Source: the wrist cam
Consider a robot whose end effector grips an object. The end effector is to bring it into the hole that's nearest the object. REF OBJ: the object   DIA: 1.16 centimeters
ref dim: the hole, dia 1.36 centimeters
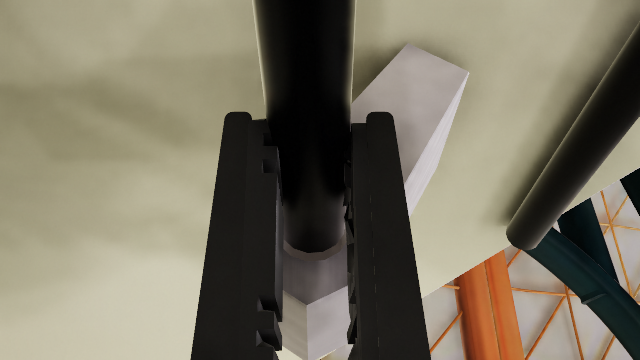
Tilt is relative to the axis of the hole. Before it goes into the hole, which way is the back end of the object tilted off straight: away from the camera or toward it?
The back end is tilted 6° away from the camera.
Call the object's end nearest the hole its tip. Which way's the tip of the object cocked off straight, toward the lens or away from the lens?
Toward
